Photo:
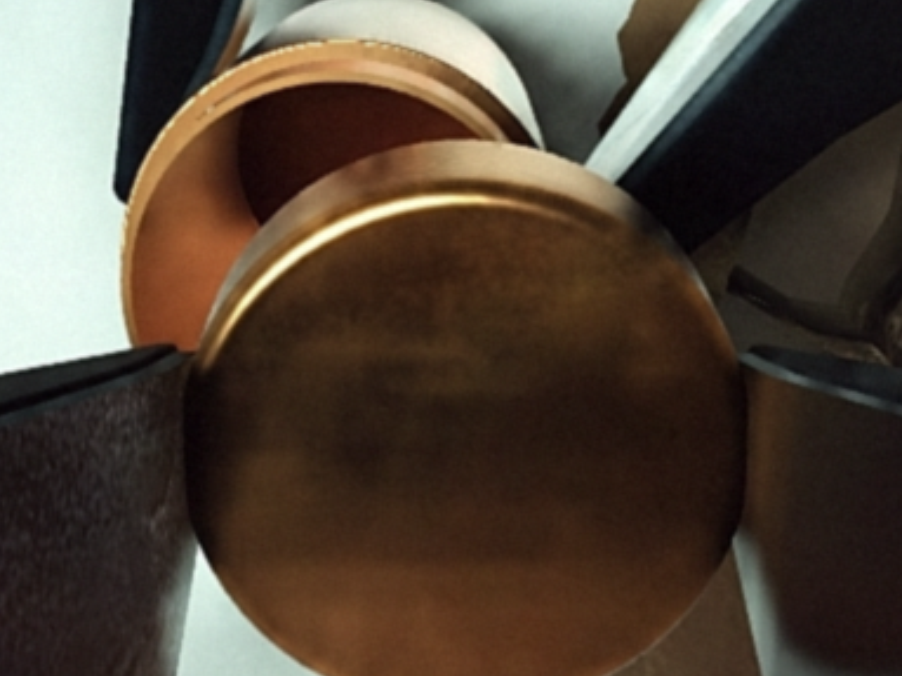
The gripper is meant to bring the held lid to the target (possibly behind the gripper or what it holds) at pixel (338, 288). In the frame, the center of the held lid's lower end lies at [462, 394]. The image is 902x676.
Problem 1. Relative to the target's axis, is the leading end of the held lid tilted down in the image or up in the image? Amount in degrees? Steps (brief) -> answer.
Leading end at [462, 394]
10 mm back along its center line: [465, 460]
If it were straight, that would be at [463, 446]
The difference has a component of 14.4 px down in the image
At about 16.64 px/mm, that's 14.4 / 16.64 = 0.9 mm
Its tail end leans asin(0.9 / 10) = 5° that way, so its leading end points up in the image
Answer: Up, 5 degrees
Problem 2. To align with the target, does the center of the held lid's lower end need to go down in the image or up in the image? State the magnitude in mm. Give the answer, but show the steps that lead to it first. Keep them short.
Leading end at [462, 394], target at [338, 288]
Gap along the axis ≈ 10.8 mm
Pushed straight on, it lands at [461, 347]
Its miss has a component of 58.0 px down in the image
Scale that way ≈ 13.95 px/mm
Offset = 58.0 / 13.95 = 4.2 mm
Answer: Up, 4.2 mm
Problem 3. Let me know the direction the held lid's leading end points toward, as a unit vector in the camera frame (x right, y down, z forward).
[0.00, -0.24, 0.97]
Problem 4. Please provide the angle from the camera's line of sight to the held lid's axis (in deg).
22 degrees
